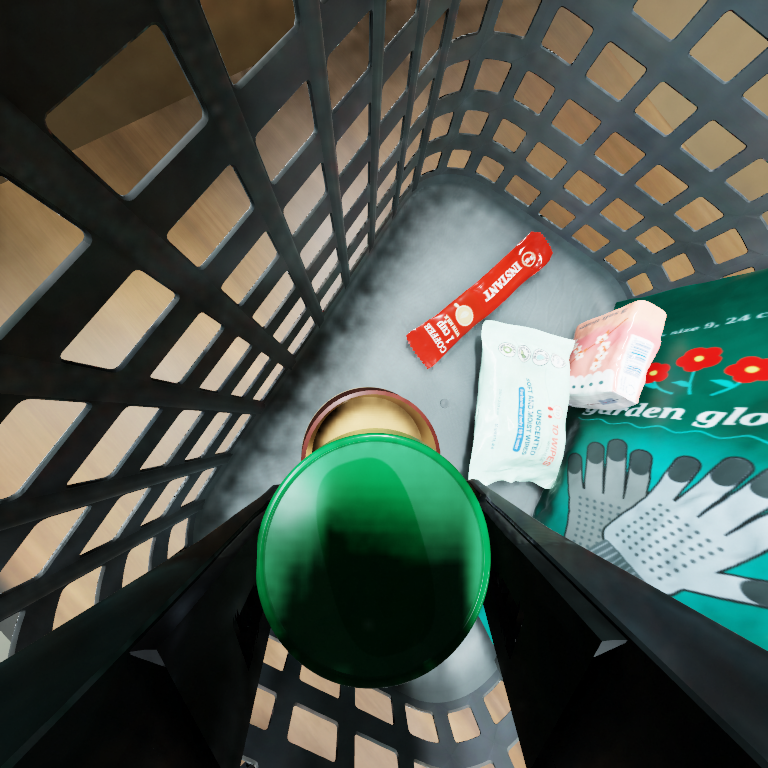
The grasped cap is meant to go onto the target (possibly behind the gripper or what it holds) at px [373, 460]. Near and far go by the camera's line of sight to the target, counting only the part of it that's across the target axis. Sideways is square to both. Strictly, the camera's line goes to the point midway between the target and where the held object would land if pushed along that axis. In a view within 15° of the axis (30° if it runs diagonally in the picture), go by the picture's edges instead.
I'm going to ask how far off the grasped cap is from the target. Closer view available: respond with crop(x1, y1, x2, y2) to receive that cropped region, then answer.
crop(130, 290, 580, 740)
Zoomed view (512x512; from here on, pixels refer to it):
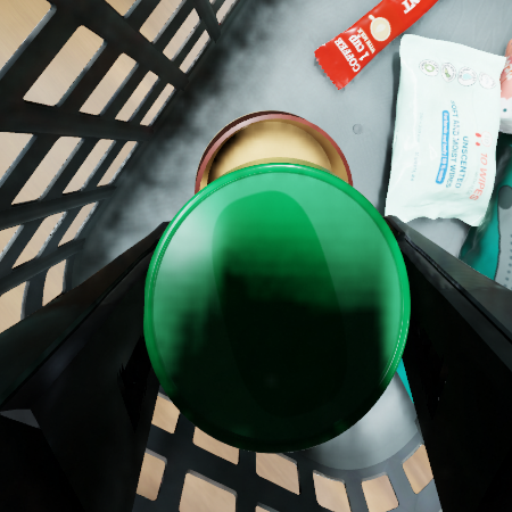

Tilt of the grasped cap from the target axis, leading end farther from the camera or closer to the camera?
Farther

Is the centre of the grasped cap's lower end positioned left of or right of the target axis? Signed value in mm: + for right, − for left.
-7.5

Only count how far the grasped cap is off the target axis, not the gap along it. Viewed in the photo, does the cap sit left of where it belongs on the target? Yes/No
Yes

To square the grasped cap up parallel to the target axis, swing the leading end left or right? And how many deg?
6° left

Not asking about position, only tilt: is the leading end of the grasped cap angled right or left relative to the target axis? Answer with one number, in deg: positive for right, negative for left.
+6

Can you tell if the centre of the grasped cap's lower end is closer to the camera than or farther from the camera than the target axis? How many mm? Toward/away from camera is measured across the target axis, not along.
18.0 mm farther

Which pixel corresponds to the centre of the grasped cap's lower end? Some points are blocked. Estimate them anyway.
(278, 263)

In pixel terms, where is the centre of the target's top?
(277, 193)

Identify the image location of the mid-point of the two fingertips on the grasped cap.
(279, 234)

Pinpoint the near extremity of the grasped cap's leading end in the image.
(243, 163)

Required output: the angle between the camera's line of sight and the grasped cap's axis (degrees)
22

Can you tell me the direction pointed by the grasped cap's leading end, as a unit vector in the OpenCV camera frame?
[-0.03, 0.13, 0.99]

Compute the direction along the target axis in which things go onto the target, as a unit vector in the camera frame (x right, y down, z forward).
[-0.15, 0.11, 0.98]

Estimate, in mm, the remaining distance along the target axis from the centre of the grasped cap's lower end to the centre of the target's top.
Unclear from nearly end-on: probably 8 to 19 mm. A look from the side would help.

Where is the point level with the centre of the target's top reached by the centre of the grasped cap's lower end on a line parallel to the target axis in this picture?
(275, 249)
